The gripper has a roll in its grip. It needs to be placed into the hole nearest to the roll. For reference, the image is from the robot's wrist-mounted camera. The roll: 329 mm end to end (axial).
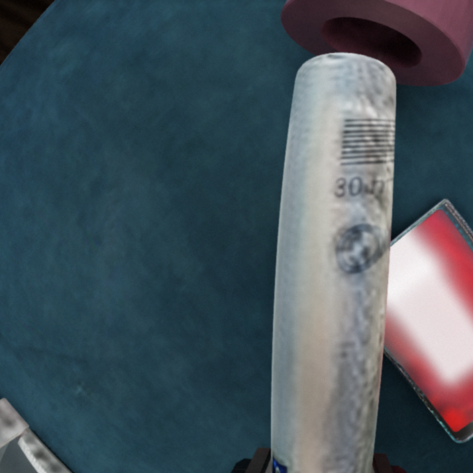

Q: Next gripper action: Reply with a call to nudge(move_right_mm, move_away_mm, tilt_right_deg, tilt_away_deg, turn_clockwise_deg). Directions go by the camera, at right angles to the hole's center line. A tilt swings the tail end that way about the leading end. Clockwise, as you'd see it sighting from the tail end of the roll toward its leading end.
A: nudge(3.8, -1.2, -13, 12, 0)

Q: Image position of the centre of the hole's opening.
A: (371, 44)

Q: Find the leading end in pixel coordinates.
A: (346, 75)

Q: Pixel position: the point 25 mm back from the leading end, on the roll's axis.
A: (341, 132)

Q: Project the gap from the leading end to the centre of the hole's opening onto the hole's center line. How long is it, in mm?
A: 16 mm

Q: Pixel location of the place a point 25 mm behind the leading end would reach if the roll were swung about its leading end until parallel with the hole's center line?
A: (323, 133)

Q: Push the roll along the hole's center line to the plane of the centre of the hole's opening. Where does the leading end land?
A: (360, 42)
